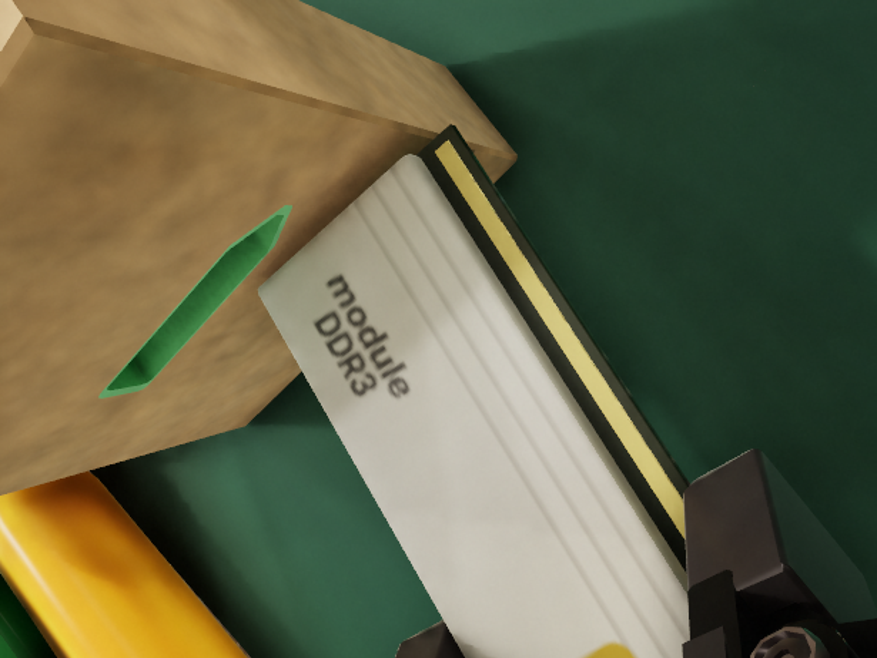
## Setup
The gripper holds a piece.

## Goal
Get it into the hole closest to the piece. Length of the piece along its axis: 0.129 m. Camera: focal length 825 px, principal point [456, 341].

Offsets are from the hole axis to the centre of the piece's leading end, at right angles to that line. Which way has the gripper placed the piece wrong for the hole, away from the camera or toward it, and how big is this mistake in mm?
Toward the camera, 3.5 mm.
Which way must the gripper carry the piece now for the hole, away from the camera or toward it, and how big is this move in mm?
Away from the camera, 3.5 mm.
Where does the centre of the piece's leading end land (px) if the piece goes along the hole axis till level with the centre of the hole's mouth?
[342, 195]
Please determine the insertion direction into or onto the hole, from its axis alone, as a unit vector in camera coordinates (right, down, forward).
[-0.59, -0.79, 0.20]
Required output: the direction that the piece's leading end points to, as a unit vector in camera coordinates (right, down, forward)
[-0.51, -0.84, 0.19]
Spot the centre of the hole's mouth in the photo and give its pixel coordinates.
[198, 307]
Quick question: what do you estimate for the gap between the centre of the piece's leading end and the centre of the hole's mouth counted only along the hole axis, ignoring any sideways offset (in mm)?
2.4
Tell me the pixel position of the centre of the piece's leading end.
[354, 211]
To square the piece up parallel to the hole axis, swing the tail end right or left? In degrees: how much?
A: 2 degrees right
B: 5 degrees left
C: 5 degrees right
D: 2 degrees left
C
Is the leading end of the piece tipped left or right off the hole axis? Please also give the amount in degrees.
5 degrees right
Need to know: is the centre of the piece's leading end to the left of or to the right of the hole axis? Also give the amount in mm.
20.8 mm right
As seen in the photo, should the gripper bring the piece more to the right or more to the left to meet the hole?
It should bring it more to the left.
